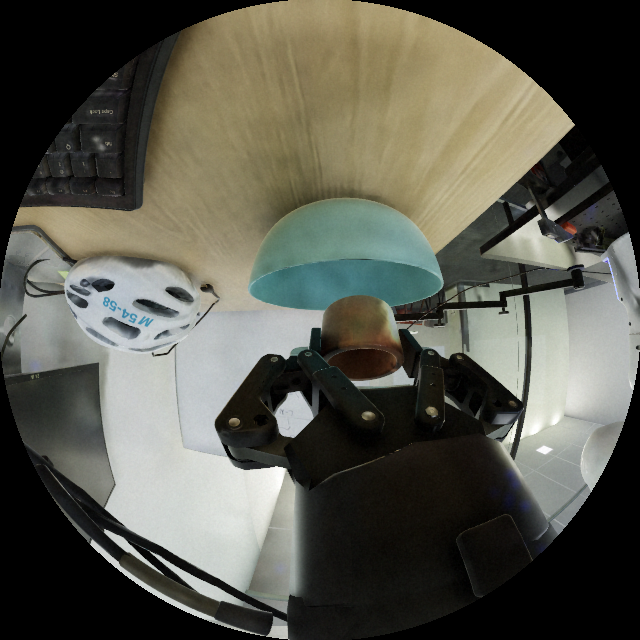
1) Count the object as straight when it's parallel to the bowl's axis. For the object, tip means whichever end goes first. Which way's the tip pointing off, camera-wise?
Away from the camera.
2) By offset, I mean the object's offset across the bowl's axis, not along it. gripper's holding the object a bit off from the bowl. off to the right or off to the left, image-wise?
to the right
